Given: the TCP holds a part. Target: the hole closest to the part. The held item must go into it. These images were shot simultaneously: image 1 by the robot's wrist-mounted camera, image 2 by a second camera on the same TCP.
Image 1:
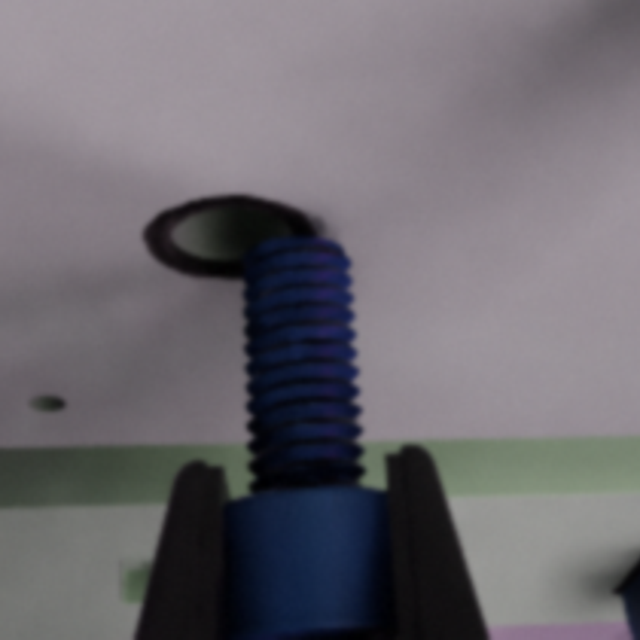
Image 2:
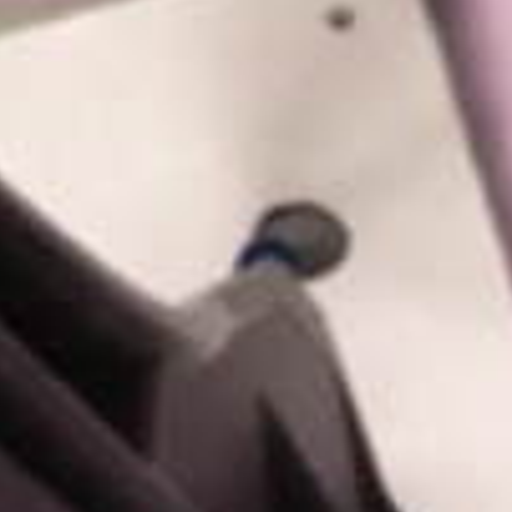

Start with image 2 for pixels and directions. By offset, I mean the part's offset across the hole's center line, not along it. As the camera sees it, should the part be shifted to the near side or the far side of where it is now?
the near side

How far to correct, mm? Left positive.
-4.0 mm

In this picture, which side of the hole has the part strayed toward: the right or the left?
It has strayed toward the left.

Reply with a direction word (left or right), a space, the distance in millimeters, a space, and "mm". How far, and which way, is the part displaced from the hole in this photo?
left 4.0 mm

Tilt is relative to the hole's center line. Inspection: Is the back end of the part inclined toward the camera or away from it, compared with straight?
The back end is inclined 8° toward the camera.

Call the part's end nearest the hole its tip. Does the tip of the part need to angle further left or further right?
Further left
